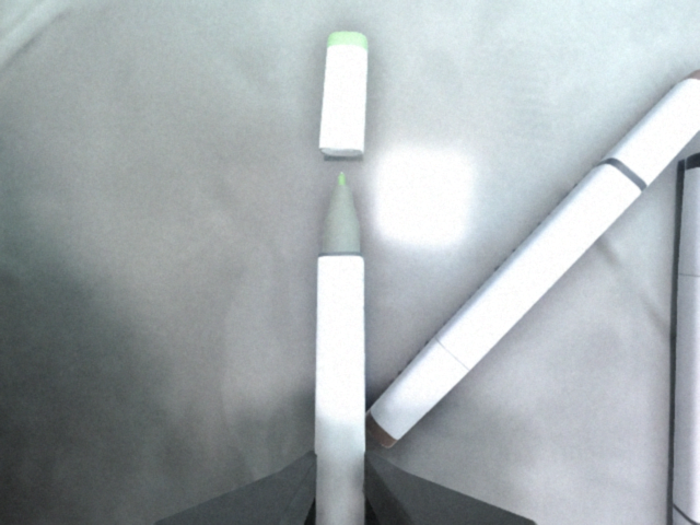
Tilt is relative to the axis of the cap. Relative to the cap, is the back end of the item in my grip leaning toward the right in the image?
Yes
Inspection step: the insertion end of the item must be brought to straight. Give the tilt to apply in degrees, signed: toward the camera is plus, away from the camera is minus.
16°
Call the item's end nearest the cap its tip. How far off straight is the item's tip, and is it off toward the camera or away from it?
16°, away from the camera
